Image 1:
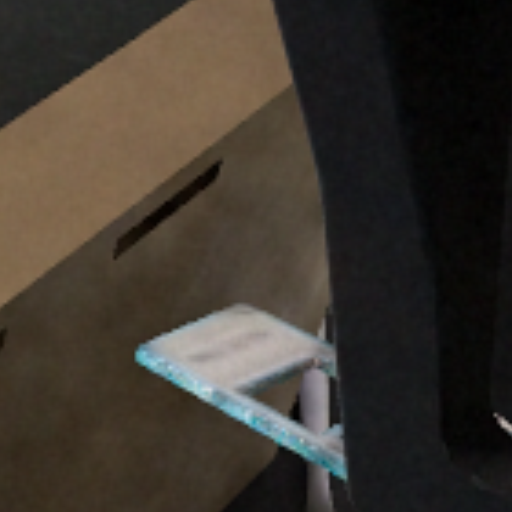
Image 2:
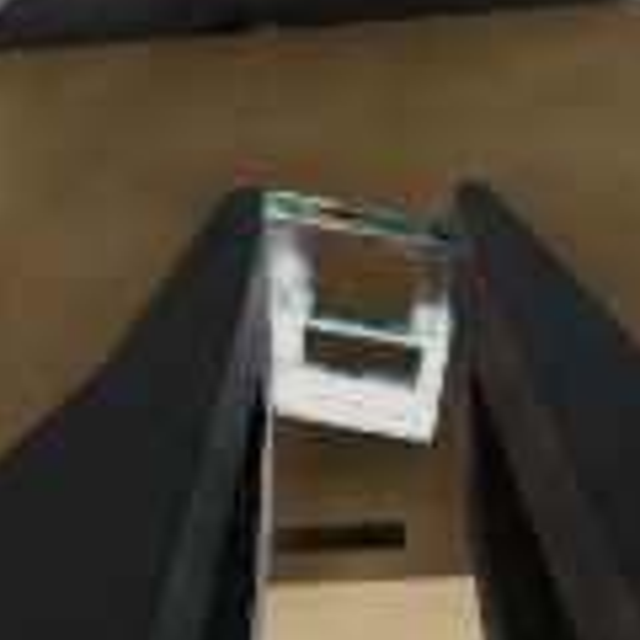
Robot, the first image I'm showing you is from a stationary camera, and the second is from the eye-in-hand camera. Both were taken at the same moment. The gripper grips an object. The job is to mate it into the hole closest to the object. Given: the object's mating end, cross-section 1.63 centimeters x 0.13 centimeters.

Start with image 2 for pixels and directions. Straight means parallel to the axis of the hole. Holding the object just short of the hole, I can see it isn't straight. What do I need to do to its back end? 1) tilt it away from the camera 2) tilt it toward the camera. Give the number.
1
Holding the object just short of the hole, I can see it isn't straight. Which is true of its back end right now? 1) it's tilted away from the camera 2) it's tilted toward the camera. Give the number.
2
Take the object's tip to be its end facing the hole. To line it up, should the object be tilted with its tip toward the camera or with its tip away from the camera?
Tilt it 12.2° with its tip toward the camera.
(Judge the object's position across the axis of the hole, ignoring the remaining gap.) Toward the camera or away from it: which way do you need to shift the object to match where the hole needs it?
Toward
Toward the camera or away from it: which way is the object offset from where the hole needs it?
Away
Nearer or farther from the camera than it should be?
farther
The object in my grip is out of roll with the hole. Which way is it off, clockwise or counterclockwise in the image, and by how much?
Clockwise, by 9.9°.
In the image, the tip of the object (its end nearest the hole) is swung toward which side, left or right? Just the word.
left
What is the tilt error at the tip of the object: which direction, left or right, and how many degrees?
Left, 6.5°
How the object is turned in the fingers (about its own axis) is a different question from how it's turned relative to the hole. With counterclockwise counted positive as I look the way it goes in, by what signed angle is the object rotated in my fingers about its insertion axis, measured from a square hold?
-11.8°
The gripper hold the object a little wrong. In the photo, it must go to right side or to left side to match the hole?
Left side
